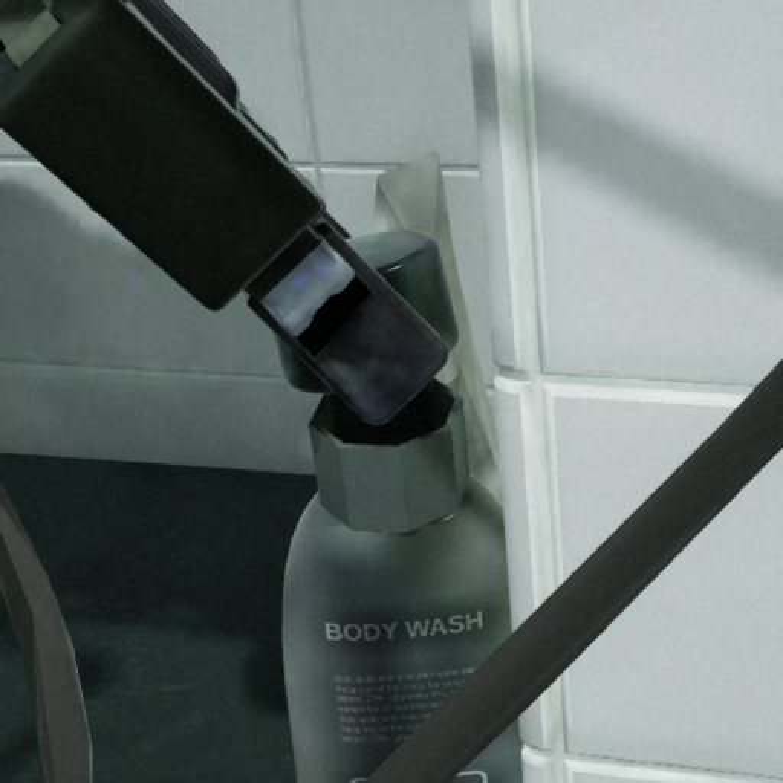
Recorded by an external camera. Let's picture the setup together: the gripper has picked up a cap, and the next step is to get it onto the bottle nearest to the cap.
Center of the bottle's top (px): (385, 409)
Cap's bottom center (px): (372, 364)
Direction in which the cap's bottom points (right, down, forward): [0.22, 0.92, 0.31]
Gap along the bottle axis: 6 mm
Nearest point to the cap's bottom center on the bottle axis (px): (383, 385)
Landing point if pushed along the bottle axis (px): (375, 387)

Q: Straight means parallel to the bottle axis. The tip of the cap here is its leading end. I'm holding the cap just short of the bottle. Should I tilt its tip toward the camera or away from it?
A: Away from the camera.

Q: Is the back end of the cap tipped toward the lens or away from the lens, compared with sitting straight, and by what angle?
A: Away from the lens, 11°

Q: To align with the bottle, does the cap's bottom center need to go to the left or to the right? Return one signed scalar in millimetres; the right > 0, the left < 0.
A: +2

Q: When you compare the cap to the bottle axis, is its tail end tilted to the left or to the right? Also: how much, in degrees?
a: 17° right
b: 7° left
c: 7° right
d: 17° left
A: b

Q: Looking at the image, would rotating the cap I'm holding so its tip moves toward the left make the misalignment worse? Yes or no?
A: No

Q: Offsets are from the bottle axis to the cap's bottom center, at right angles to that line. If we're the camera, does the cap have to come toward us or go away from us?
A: toward us

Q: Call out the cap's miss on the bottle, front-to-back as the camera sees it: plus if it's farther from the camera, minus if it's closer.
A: +9 mm
